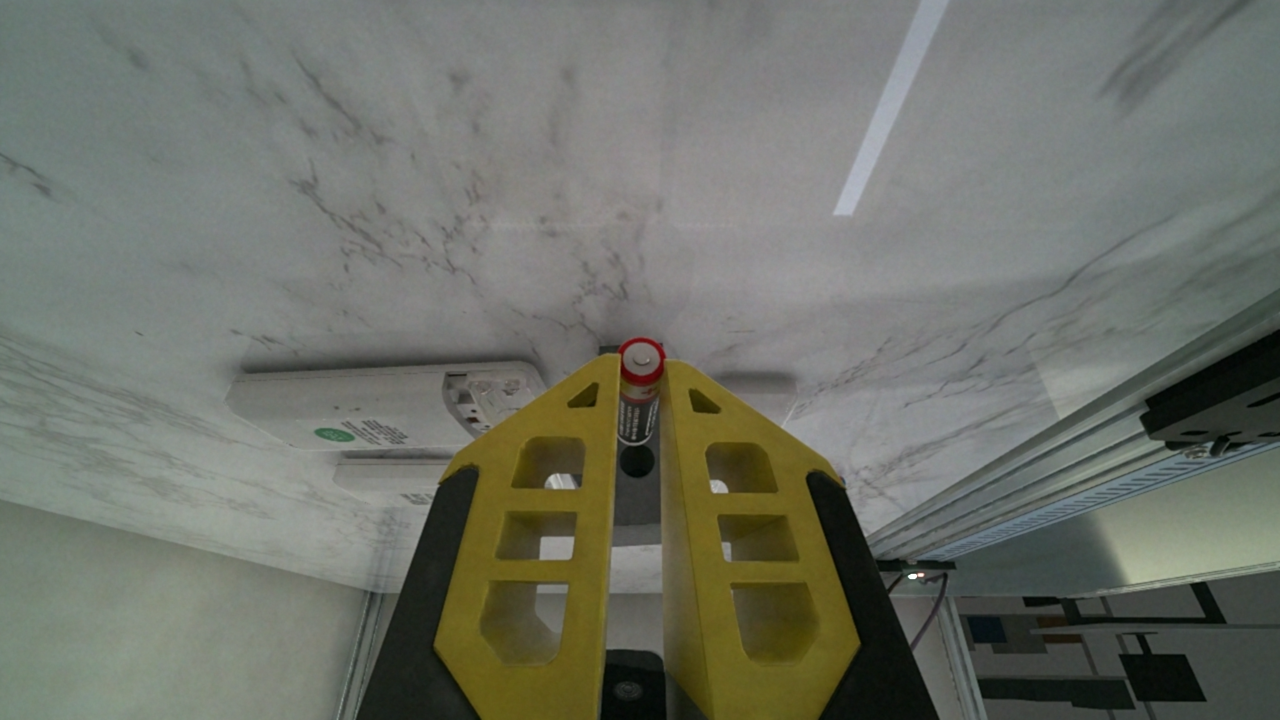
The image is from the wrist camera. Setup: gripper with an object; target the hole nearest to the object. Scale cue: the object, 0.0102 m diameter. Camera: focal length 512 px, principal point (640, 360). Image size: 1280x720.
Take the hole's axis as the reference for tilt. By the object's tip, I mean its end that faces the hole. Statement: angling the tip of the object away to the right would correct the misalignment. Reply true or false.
true

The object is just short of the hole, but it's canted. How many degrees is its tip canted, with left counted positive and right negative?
+3°

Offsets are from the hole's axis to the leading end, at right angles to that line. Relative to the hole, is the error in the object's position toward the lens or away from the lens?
Toward the lens

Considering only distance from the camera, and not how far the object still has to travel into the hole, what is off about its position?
It is too close to the camera

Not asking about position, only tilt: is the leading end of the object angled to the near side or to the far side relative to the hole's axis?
far side

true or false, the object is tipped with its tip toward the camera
false
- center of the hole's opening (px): (637, 460)
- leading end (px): (633, 428)
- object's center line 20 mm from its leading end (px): (636, 401)
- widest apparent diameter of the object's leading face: 37 px
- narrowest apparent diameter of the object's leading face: 35 px
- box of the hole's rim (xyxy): [619, 443, 655, 477]
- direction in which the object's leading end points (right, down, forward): [-0.05, 0.44, 0.90]
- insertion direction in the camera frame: [0.02, 0.51, 0.86]
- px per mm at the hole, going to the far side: 2.9
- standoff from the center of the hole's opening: 34 mm
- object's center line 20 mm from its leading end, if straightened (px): (631, 395)
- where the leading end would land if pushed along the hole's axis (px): (636, 469)
